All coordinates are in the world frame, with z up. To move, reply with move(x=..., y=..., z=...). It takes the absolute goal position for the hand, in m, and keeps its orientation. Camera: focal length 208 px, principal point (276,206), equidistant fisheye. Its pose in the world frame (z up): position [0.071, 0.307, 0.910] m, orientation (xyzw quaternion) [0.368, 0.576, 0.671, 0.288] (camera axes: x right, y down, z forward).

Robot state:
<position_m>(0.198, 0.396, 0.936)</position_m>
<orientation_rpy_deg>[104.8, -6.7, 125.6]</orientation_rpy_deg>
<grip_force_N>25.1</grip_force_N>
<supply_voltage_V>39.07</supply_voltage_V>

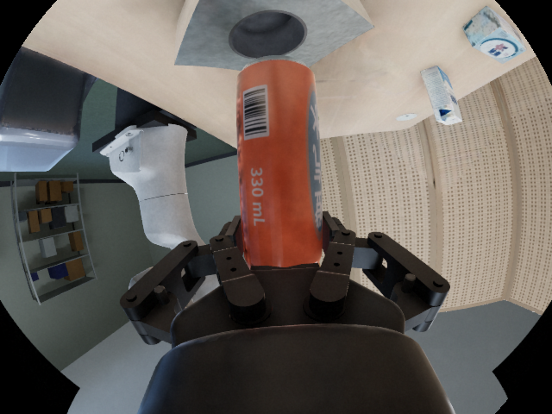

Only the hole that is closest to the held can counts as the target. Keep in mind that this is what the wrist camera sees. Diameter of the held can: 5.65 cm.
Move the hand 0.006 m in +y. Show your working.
Now at (0.198, 0.396, 0.936)
Move by (0.000, 0.006, 0.000)
x: 0.198 + 0.000 = 0.198
y: 0.396 + 0.006 = 0.402
z: 0.936 + 0.000 = 0.936
Answer: move(x=0.198, y=0.402, z=0.936)
